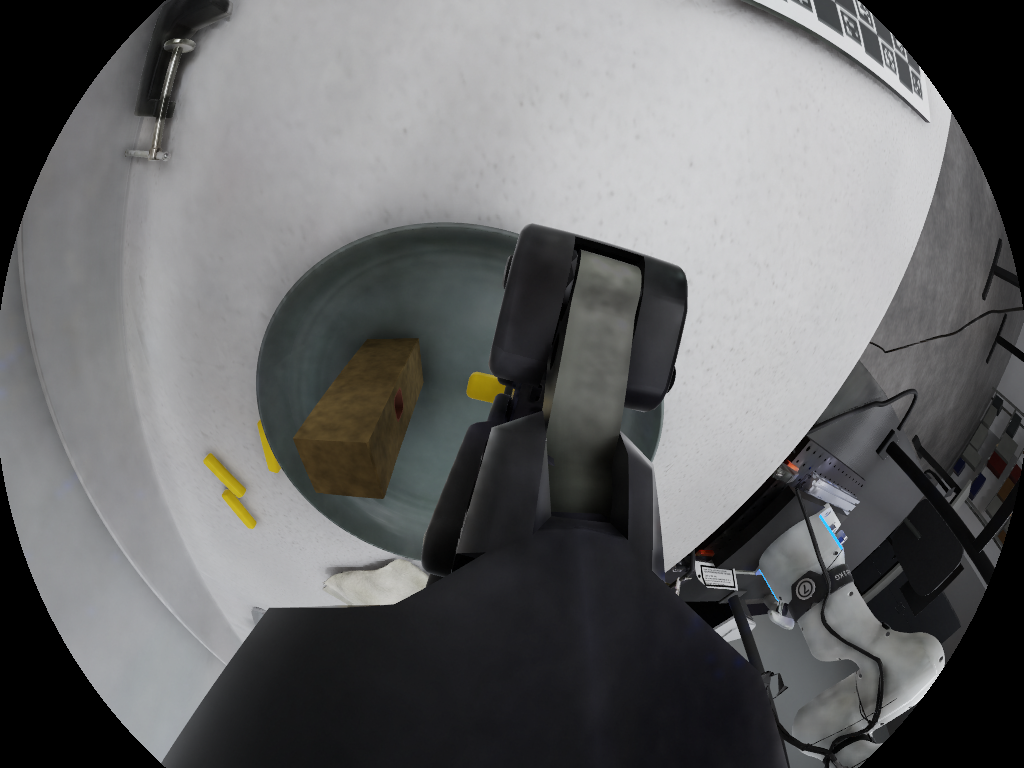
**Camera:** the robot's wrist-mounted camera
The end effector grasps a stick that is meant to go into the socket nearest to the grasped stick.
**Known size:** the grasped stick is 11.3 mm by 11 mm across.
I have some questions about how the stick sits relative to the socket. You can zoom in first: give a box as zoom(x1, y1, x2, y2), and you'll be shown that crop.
zoom(350, 320, 520, 490)
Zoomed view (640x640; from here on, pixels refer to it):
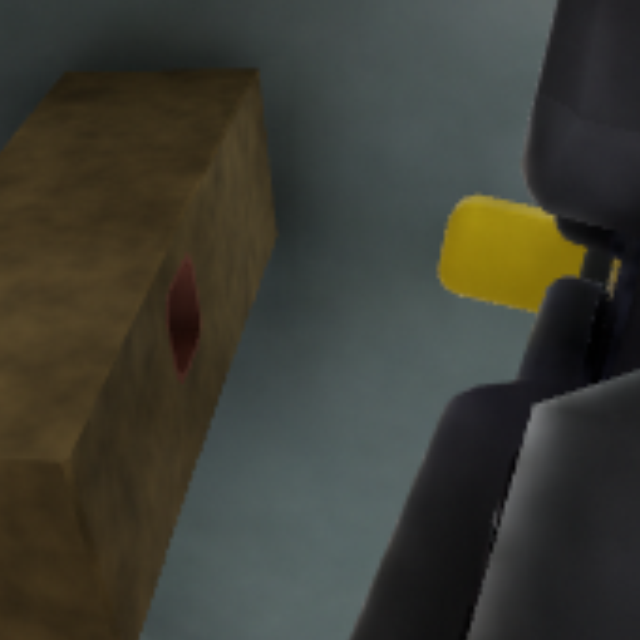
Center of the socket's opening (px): (184, 317)
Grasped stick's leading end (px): (445, 238)
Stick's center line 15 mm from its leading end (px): (571, 267)
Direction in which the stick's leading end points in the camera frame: [-0.97, -0.22, -0.04]
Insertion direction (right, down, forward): [-1.00, 0.00, -0.03]
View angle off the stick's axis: 85°
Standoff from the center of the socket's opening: 32.7 mm
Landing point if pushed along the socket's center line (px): (176, 238)
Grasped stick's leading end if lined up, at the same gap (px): (448, 320)
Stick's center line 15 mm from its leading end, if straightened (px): (574, 239)

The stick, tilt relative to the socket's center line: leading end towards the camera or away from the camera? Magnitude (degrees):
Towards, 1°

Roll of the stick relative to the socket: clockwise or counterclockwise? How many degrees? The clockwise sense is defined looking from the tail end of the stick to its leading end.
Clockwise, 19°

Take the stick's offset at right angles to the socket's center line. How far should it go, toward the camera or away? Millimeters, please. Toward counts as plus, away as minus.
-3.7 mm

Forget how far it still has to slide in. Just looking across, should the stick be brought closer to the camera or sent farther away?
farther away

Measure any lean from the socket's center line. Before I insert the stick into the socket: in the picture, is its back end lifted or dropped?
Dropped

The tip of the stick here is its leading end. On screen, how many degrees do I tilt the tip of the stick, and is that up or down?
13°, down
